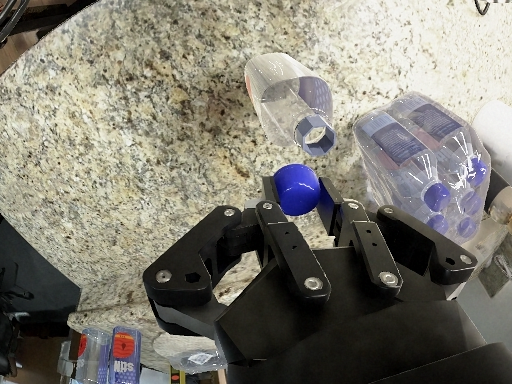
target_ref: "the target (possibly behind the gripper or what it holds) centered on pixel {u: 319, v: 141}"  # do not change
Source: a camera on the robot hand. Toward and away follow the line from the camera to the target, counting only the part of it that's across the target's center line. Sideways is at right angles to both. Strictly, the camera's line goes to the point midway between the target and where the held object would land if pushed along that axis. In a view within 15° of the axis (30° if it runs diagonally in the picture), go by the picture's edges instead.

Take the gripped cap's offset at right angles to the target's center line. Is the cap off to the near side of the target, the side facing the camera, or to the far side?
far

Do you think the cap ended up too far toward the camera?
No

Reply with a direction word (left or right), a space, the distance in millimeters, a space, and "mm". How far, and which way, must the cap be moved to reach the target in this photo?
right 29 mm

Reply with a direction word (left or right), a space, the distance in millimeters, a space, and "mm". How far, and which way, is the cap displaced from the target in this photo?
left 29 mm

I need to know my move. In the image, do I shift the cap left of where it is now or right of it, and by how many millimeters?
Right of it, 29 mm

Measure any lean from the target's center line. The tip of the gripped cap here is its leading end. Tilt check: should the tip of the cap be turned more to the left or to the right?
left

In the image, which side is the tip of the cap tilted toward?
Right
